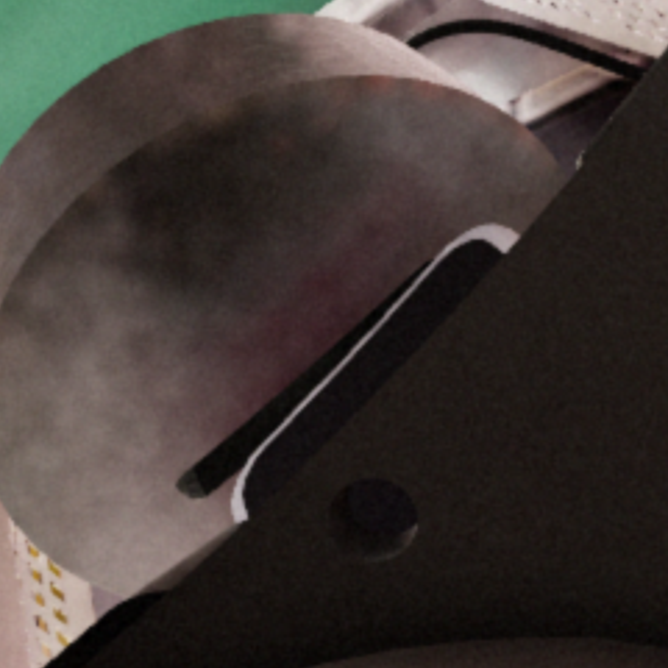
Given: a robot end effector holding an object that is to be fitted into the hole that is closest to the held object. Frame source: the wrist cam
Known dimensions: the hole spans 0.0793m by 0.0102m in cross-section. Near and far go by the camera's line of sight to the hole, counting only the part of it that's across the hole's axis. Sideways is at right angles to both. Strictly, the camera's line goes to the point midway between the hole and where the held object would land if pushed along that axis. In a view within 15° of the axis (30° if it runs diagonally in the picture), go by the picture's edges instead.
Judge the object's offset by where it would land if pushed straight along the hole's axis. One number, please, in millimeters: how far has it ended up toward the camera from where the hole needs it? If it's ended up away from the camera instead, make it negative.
+15 mm

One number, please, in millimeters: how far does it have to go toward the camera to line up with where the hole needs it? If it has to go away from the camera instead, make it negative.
-15 mm

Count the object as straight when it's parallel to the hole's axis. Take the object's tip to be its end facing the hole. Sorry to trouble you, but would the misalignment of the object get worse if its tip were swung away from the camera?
Yes

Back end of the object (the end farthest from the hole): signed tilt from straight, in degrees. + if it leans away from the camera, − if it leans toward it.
-12°

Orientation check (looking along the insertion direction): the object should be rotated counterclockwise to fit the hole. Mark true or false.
False

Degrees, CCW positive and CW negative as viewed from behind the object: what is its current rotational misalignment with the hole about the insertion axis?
6°

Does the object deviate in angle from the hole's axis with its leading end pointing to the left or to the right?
right

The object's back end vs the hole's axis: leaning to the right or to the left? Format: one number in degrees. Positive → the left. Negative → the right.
2

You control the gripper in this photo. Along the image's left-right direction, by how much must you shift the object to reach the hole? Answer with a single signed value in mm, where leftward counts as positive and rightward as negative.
+11 mm

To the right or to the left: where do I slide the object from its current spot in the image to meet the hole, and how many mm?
To the left, 11 mm
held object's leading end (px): (362, 359)
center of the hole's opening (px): (314, 385)
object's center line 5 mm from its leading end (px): (369, 370)
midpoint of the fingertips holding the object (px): (523, 600)
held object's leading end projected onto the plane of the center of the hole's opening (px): (328, 315)
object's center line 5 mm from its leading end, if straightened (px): (372, 373)
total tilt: 12 deg
